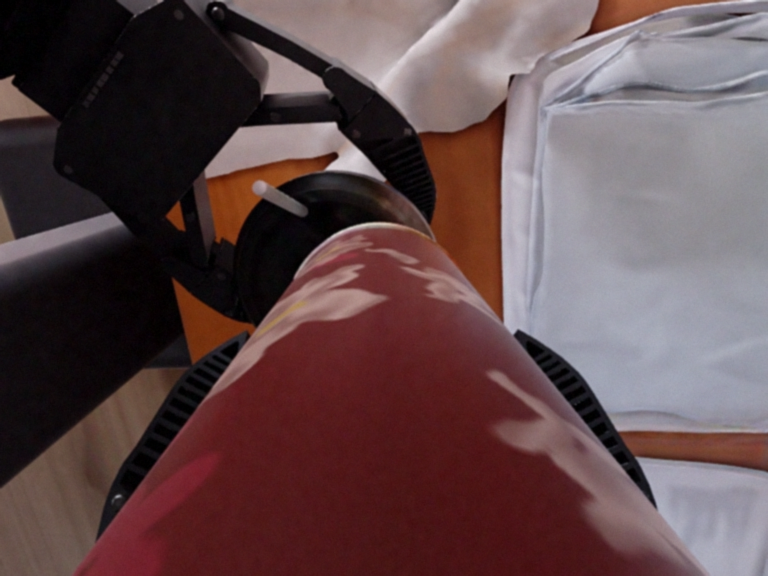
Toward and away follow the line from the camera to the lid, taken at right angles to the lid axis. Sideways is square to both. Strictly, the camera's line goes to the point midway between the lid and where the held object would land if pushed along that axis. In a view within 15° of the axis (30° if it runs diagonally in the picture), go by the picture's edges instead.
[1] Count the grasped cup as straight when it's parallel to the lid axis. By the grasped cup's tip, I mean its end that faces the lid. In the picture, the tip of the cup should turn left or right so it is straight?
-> right

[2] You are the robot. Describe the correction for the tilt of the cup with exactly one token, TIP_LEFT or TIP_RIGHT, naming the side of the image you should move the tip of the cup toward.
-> TIP_RIGHT

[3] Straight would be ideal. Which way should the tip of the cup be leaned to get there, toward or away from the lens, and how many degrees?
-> Toward the lens, 3°

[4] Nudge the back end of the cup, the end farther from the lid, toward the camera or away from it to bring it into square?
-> Away from it

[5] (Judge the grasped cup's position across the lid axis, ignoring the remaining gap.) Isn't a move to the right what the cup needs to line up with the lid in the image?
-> No
